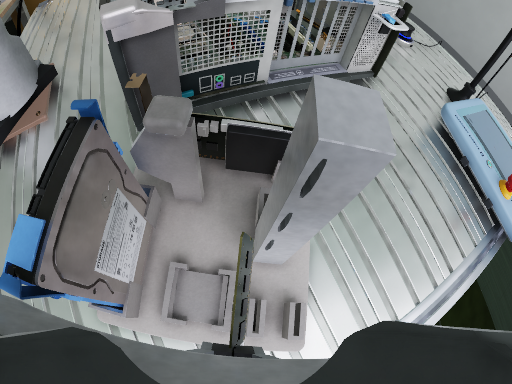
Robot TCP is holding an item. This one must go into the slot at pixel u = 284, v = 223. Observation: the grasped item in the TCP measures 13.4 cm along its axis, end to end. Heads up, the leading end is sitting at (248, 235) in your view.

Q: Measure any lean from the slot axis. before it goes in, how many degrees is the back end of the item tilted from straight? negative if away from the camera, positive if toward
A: -9.3°

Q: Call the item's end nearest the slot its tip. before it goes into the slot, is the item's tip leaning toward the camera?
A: yes

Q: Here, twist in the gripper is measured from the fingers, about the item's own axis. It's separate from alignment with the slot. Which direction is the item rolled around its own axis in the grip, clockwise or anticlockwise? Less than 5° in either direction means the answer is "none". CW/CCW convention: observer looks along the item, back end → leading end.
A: Anticlockwise

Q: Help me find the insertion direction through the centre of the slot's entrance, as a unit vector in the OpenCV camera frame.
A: [0.09, -0.89, 0.45]

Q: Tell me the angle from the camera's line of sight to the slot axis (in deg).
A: 69.5

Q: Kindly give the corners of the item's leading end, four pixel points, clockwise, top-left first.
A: (241, 231), (243, 231), (254, 239), (252, 239)

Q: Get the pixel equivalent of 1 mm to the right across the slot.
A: 1.7

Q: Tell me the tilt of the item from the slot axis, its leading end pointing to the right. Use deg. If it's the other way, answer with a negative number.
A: +0.5

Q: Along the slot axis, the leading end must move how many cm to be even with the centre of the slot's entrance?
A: 1.1 cm

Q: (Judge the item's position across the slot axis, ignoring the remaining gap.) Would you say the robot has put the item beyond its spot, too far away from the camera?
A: No

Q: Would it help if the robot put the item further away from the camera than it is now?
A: Yes

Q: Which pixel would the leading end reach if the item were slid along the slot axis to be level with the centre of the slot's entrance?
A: (250, 216)

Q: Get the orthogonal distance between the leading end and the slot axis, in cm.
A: 2.1
